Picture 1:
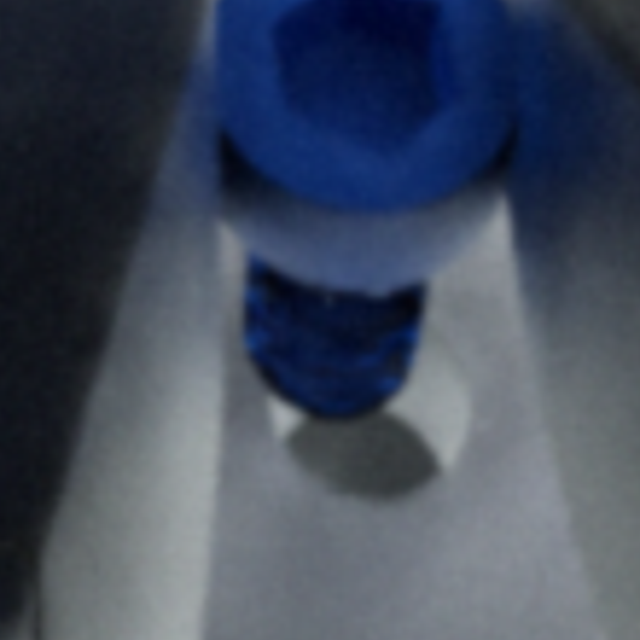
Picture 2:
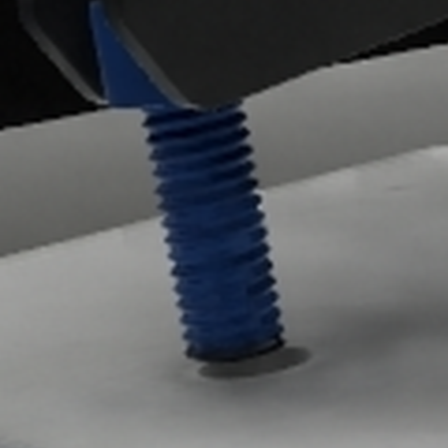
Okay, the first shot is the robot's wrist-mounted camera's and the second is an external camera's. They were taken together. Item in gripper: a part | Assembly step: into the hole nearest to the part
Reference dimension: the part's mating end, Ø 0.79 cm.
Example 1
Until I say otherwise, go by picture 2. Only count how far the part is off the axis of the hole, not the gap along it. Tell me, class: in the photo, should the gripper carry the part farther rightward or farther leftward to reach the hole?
It should carry it farther rightward.
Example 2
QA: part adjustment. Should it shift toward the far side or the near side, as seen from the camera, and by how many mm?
Far side, 3 mm
